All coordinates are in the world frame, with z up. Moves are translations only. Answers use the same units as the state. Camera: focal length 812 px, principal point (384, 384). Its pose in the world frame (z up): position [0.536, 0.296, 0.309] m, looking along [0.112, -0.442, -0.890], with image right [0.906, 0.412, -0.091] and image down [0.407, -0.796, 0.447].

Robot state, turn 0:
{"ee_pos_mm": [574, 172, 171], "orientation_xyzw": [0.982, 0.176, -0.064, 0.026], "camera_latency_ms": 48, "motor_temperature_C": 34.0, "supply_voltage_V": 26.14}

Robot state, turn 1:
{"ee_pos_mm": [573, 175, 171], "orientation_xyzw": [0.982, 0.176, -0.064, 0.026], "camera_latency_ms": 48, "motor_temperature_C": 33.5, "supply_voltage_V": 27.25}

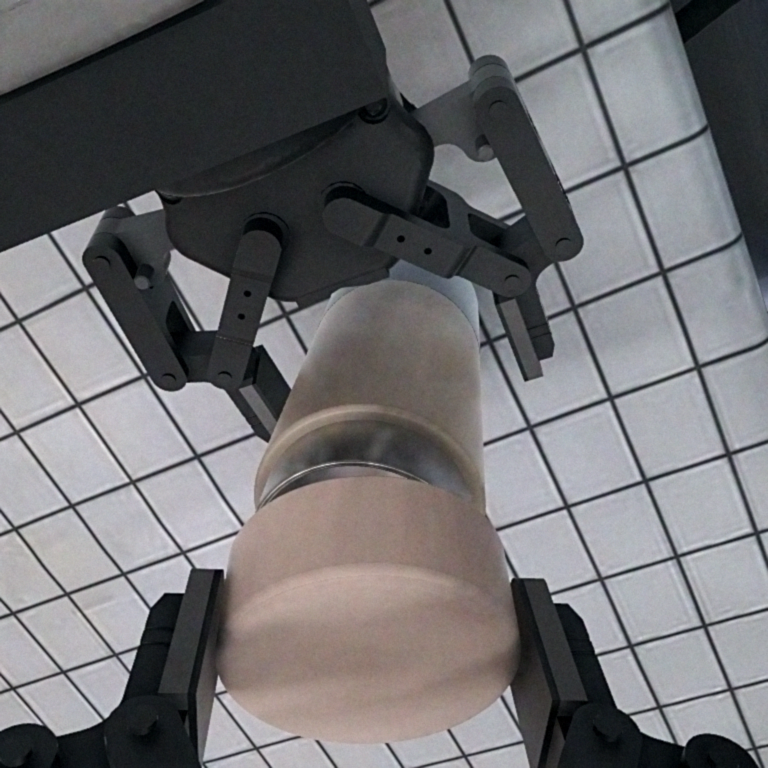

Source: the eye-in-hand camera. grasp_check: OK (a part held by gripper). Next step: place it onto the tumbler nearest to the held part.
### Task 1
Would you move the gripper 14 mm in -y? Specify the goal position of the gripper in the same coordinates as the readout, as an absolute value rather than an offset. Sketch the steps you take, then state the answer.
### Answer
Now at [573, 175, 171]
Move by [0, -14, 0]
x: 573 + 0 = 573
y: 175 - 14 = 161
z: 171 + 0 = 171
Final answer: [573, 161, 171]
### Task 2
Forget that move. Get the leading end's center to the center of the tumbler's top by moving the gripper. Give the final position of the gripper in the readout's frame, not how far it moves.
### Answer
[573, 168, 158]
